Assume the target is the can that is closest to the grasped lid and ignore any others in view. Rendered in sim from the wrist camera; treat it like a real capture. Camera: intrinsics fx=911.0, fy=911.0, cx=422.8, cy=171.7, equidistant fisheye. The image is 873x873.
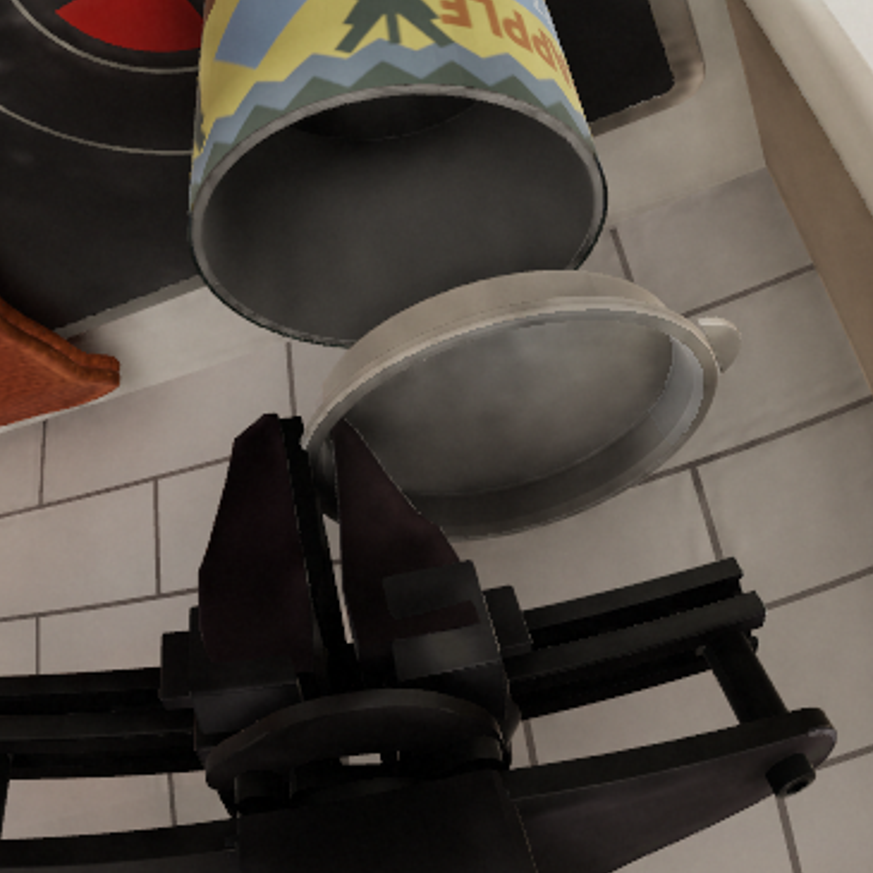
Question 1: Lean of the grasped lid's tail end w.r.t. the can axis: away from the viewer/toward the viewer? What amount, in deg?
Toward, 6°

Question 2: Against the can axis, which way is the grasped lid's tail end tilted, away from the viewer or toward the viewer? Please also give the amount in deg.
Toward, 6°

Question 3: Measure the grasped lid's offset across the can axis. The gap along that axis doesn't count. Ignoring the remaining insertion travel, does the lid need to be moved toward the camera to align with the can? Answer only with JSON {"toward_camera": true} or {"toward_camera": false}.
{"toward_camera": true}

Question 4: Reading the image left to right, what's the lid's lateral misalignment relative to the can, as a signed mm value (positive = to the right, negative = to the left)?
+11 mm
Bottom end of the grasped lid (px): (500, 394)
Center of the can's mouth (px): (401, 239)
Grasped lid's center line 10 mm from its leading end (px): (516, 448)
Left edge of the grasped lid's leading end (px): (318, 435)
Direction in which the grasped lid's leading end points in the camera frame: [-0.19, -0.66, 0.73]
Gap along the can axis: 18 mm
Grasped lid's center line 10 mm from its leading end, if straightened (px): (511, 452)
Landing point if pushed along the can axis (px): (482, 299)
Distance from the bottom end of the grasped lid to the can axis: 23 mm
